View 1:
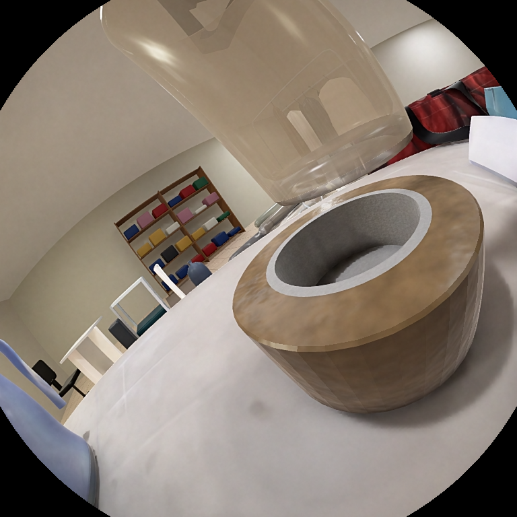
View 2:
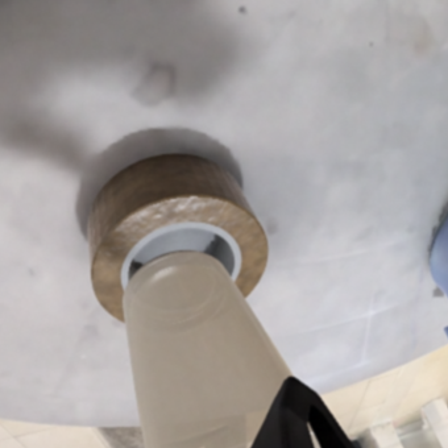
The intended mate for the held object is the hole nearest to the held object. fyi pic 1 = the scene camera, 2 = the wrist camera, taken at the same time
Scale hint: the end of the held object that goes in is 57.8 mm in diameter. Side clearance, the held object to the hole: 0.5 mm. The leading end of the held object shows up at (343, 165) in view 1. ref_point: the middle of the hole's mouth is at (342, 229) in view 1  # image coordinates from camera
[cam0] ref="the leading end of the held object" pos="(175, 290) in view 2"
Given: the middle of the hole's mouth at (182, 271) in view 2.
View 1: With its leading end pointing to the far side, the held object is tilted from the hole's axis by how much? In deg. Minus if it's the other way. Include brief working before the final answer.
If it were straight, the held object would be seen about 83° from end-on
It's seen about 80° from end-on
Its rear end leans 83 - 80 = 3° to the near side, so its leading end points to the far side
=> 3
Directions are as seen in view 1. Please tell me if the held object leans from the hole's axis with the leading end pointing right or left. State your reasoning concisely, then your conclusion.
Leading end at (343, 165)
50 mm back along its center line: (254, 51)
If it were straight, that would be at (260, 51)
The difference has a component of 4.9 px left
At about 2.83 px/mm, that's 4.9 / 2.83 = 1.7 mm
Its rear end leans asin(1.7 / 50) = 2° that way, so its leading end points right
=> right
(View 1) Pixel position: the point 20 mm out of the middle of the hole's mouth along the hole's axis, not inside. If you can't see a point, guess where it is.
(316, 181)
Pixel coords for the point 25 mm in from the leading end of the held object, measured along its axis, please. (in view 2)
(188, 327)
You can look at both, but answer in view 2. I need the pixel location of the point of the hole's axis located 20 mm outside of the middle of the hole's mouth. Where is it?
(190, 297)
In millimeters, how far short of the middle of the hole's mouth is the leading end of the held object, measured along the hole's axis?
20.7 mm
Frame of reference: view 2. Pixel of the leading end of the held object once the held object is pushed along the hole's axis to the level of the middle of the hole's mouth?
(167, 263)
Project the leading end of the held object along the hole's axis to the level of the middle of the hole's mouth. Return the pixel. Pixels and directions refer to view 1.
(368, 217)
